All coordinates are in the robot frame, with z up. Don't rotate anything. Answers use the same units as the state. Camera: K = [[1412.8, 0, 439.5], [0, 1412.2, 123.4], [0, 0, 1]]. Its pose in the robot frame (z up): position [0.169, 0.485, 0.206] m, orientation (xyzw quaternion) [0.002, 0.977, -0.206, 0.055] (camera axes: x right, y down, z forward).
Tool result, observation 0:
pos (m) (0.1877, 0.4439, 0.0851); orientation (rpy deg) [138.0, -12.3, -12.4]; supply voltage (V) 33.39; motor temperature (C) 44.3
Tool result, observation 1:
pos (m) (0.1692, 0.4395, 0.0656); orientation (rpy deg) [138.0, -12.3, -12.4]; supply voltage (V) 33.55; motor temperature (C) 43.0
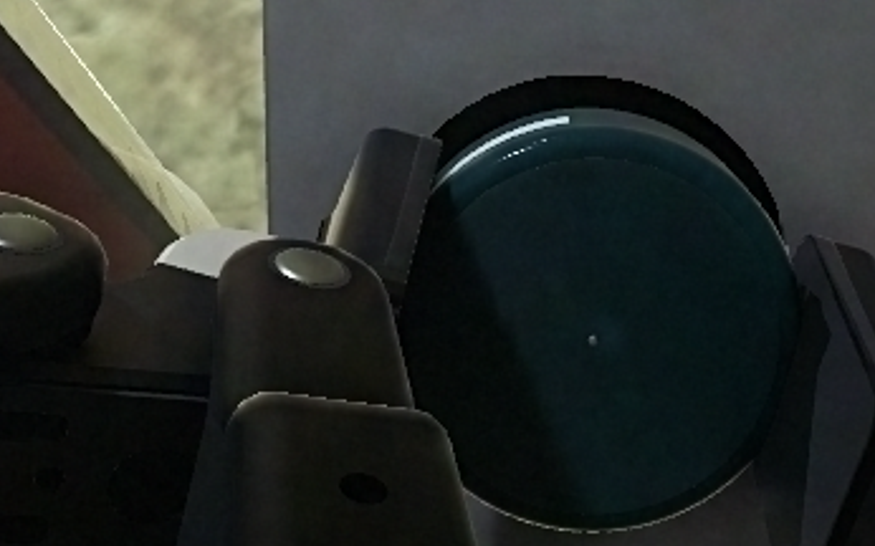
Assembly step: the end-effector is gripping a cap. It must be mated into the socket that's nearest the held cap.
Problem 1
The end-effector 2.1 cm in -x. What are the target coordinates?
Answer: (0.1482, 0.4395, 0.0656)
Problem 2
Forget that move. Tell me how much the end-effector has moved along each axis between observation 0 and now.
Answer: (-0.0185, -0.0044, -0.0195)
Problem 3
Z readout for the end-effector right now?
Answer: 0.0656
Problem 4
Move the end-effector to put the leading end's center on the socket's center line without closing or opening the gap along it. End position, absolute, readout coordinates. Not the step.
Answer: (0.1697, 0.4390, 0.0659)
